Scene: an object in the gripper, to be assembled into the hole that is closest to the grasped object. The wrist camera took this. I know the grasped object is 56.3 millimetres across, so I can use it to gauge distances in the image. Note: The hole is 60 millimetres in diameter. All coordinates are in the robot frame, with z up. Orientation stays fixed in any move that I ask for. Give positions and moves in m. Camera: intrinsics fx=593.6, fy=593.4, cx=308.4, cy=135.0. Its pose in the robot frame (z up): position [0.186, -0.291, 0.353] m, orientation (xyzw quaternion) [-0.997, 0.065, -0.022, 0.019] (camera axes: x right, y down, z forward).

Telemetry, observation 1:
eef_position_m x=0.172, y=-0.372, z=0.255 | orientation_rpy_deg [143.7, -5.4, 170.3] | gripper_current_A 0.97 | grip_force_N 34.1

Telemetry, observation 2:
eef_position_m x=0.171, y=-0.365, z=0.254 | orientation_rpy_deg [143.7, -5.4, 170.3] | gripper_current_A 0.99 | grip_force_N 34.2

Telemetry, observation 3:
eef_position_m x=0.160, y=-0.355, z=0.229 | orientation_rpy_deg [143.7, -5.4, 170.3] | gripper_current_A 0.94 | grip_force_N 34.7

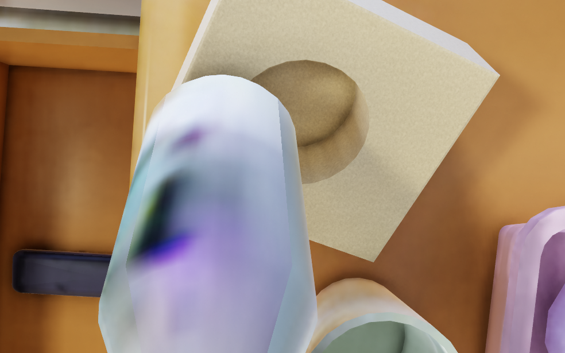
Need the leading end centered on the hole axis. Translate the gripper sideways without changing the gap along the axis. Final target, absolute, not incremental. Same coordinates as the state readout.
x=0.192, y=-0.365, z=0.223
